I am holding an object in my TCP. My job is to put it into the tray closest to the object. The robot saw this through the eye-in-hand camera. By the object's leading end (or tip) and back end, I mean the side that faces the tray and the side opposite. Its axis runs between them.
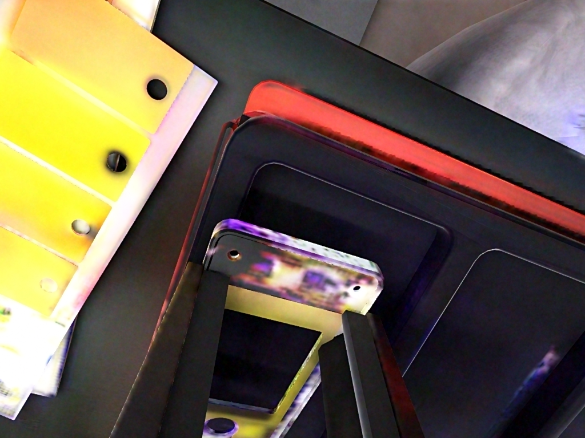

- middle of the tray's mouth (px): [285, 364]
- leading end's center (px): [250, 356]
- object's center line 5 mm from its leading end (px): [249, 368]
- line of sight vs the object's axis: 51.1°
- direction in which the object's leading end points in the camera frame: [-0.06, -0.49, 0.87]
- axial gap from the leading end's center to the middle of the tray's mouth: 11 mm
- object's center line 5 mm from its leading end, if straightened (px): [249, 366]
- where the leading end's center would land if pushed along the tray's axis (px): [252, 336]
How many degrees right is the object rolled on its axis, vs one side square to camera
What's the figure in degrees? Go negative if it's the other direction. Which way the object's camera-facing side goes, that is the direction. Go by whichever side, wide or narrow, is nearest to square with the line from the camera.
16.5
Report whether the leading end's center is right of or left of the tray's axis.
left
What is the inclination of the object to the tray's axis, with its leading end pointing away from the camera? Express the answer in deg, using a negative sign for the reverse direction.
-10.0
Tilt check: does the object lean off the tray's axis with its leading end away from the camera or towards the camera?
towards
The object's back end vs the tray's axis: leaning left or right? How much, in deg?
1.0° right
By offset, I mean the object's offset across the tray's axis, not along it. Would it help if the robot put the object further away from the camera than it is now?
Yes
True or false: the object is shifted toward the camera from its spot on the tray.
True
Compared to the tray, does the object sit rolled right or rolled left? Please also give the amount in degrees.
0.7° left
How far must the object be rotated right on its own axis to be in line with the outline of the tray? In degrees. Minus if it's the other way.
0.7
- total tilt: 10.0°
